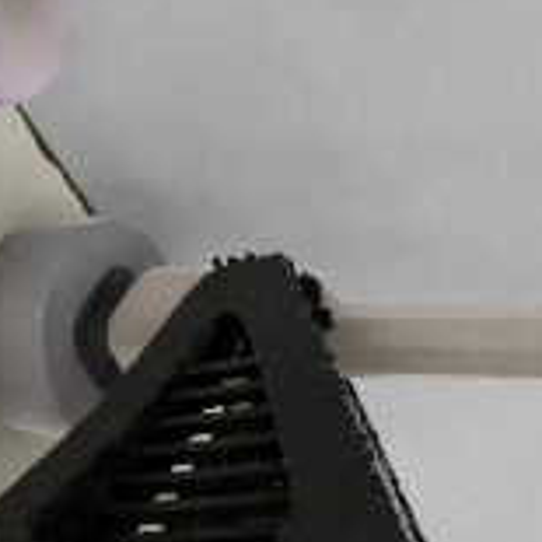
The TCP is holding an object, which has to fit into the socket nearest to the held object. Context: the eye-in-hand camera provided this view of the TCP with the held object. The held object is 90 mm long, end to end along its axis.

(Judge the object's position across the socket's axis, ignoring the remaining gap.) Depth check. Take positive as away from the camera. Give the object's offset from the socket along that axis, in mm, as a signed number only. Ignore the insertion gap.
+2.8
